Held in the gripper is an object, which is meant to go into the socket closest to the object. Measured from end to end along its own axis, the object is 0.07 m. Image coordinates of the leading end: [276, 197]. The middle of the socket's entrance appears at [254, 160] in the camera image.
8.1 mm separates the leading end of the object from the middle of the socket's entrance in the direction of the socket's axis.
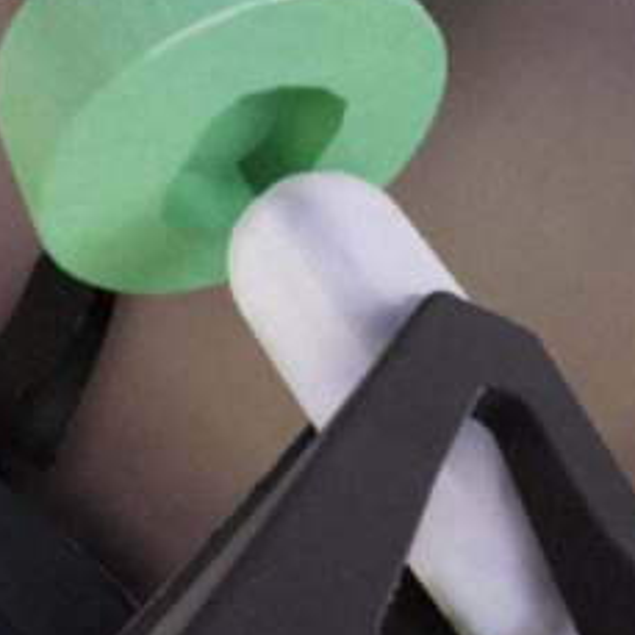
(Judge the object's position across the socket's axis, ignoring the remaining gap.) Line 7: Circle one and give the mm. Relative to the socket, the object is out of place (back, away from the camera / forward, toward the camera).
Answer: Forward, toward the camera, 2.4 mm
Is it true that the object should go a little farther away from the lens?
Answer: Yes
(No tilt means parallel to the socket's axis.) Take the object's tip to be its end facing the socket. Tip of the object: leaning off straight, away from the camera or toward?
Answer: Toward
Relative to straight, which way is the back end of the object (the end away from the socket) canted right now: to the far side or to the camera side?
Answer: Far side
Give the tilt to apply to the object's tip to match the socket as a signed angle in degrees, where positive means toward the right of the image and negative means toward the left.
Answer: +4°
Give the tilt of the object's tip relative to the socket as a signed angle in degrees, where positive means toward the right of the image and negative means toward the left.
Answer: -4°
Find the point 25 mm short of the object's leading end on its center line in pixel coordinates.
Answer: [381, 349]
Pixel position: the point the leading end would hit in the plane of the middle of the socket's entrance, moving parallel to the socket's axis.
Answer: [250, 152]
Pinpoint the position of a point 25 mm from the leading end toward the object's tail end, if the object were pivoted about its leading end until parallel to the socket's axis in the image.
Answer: [368, 352]
